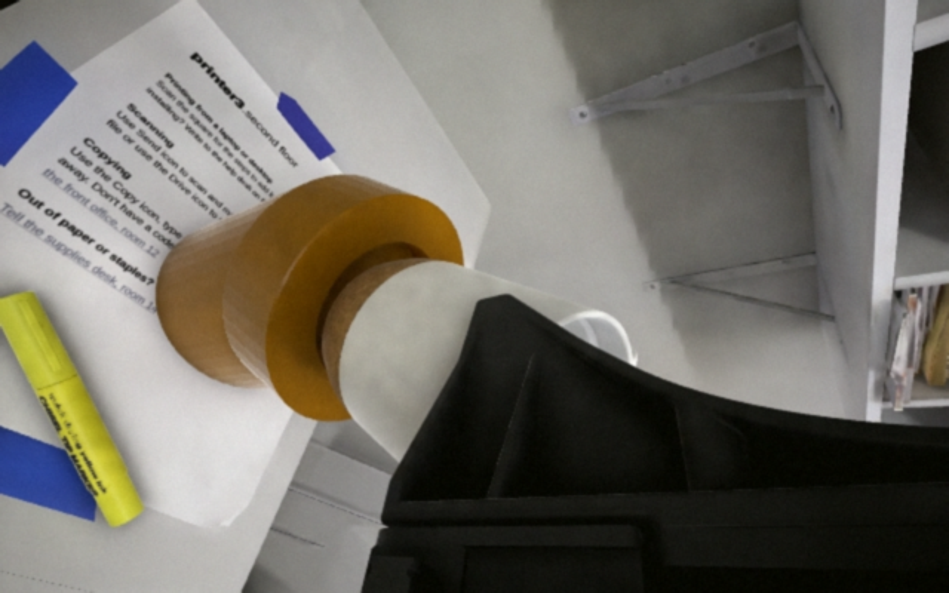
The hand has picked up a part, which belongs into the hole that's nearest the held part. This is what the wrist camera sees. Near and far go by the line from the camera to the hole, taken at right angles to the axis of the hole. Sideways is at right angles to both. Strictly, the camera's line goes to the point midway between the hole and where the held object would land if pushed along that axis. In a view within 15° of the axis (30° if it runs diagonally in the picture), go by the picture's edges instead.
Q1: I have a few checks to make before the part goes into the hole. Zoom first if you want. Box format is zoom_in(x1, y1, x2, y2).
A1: zoom_in(200, 210, 510, 520)
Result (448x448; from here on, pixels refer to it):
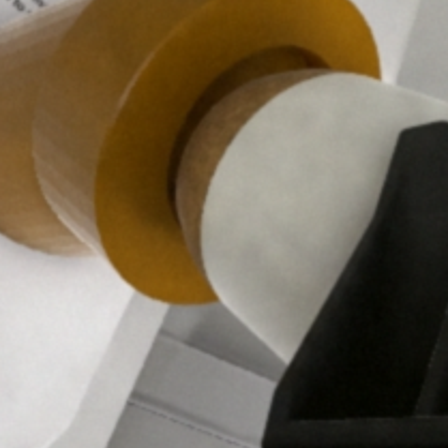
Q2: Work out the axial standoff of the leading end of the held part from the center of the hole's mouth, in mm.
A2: 19.1 mm
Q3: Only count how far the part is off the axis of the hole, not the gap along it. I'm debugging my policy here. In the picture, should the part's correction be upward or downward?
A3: Upward
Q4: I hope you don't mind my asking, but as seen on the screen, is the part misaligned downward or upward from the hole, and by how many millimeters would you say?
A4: Downward, 5.5 mm
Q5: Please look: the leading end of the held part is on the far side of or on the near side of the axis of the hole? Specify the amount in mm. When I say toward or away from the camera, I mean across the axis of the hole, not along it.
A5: near side, 10.5 mm
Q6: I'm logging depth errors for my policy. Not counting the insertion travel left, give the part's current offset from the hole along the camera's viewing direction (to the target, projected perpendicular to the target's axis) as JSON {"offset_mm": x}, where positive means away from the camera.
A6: {"offset_mm": -10.5}
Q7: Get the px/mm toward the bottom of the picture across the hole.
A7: 2.6
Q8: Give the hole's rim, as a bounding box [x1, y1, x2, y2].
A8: [167, 45, 342, 247]
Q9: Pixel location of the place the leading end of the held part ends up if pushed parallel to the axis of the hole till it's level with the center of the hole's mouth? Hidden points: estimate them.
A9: [240, 152]
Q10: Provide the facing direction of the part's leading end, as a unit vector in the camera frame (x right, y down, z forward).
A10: [-0.65, -0.27, 0.71]
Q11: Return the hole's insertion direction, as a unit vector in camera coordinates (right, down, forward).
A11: [-0.75, -0.38, 0.54]
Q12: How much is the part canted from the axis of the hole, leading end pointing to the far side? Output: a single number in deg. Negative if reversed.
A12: 12
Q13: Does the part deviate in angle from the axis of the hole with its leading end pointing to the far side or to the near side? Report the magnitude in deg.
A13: far side, 12°
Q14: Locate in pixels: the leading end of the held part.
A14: [273, 173]
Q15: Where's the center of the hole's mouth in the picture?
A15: [264, 149]
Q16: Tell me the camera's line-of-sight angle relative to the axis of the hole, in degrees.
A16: 49°
